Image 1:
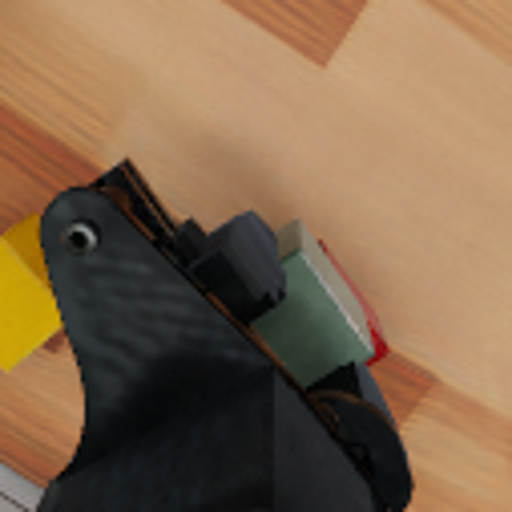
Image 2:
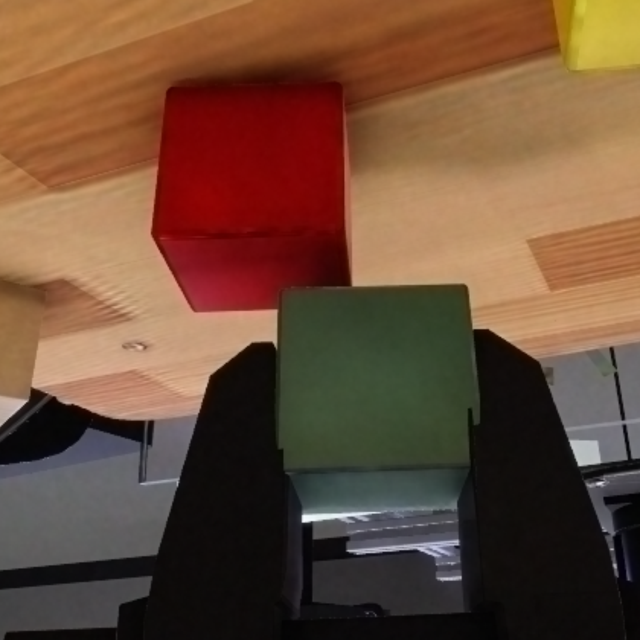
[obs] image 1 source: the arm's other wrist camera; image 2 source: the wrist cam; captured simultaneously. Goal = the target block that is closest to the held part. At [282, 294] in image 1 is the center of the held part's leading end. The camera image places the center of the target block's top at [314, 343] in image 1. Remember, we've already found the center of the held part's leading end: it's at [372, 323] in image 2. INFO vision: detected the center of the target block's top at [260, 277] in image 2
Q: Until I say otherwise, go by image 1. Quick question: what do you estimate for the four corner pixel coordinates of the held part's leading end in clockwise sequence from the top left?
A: [199, 278], [298, 214], [363, 308], [266, 368]

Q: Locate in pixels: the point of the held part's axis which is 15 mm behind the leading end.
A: [281, 317]

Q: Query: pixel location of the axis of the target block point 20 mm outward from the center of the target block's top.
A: [319, 376]

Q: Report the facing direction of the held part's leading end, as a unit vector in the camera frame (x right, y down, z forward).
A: [0.02, -0.06, 1.00]

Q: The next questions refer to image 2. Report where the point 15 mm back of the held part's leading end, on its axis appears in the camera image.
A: [375, 409]

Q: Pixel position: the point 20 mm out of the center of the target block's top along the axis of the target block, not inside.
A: [256, 390]

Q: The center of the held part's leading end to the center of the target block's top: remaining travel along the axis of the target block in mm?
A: 8 mm

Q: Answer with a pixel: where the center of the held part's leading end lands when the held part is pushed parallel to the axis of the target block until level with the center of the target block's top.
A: [371, 280]

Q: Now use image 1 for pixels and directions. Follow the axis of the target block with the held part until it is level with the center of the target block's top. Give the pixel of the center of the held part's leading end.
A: [281, 284]

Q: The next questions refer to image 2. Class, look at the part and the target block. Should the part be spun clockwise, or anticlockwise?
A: anticlockwise

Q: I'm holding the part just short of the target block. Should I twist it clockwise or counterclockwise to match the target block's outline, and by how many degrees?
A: Counterclockwise, 2 degrees.

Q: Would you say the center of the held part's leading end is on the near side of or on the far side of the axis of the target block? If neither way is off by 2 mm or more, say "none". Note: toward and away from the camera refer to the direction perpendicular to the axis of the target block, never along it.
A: none

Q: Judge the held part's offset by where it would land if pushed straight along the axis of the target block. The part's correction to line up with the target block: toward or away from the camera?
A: Toward
